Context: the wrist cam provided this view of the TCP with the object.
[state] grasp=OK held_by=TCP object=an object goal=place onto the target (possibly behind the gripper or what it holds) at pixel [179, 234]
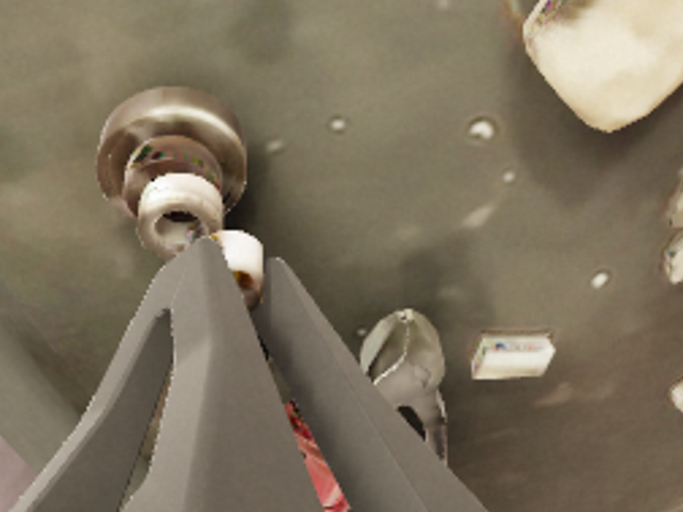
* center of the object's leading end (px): (231, 247)
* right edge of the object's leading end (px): (263, 249)
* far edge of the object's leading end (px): (230, 265)
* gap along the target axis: 3.7 mm
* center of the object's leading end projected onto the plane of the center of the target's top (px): (231, 233)
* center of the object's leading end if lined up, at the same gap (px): (178, 247)
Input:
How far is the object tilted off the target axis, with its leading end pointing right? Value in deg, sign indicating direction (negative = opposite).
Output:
2
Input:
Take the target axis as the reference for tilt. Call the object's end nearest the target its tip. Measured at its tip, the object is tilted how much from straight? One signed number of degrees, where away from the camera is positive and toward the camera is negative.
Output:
-10°
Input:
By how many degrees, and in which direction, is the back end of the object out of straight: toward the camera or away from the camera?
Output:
10°, away from the camera
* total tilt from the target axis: 10 degrees
